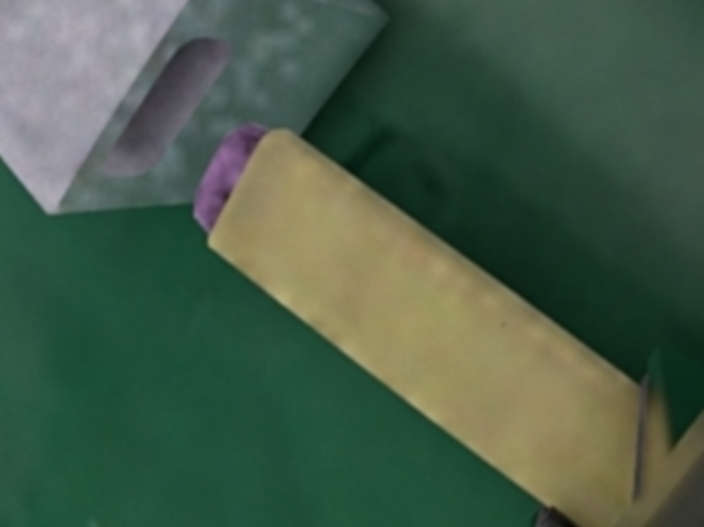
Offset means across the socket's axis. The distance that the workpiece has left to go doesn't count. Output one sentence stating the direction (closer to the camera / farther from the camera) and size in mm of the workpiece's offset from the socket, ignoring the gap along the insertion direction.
The workpiece is 1.8 mm farther from the camera.
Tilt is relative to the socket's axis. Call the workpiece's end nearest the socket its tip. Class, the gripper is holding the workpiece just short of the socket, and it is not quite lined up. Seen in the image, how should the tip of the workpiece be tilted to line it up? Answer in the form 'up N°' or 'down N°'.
up 8.2°
